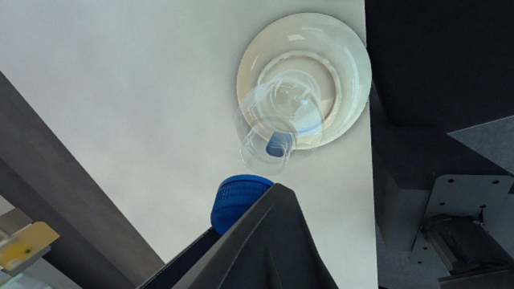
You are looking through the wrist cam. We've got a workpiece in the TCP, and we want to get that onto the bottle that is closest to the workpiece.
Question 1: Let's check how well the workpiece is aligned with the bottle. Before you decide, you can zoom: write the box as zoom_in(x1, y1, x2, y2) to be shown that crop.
zoom_in(160, 100, 320, 260)
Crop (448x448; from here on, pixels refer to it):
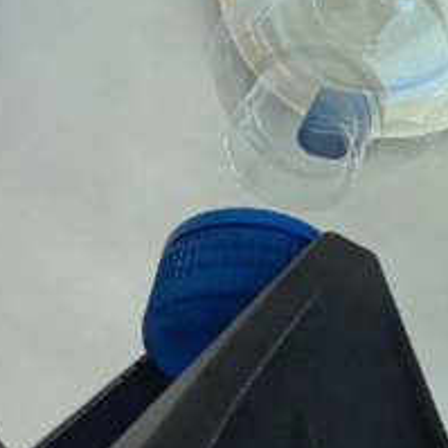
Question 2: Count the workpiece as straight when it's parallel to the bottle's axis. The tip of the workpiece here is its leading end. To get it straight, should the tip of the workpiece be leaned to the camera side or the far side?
Lean it 6° to the far side.
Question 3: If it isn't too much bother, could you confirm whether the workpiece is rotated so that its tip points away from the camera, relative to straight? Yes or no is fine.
No
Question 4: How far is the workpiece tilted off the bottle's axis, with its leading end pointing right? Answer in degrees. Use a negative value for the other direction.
-15
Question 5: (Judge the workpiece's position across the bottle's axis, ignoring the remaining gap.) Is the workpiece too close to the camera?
No.
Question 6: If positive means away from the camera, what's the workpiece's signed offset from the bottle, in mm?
+15 mm
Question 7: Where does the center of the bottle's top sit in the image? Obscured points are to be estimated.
(288, 156)
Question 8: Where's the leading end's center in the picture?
(252, 265)
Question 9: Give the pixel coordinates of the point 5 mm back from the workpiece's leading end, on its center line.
(249, 291)
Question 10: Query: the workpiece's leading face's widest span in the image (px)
180 px
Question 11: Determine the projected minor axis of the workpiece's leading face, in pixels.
103 px
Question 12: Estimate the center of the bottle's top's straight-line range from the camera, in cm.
8.7 cm
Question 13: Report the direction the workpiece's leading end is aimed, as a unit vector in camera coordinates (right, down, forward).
[0.08, -0.64, 0.77]
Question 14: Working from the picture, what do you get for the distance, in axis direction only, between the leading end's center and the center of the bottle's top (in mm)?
14 mm
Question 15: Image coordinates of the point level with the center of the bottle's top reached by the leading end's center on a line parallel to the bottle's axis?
(275, 214)
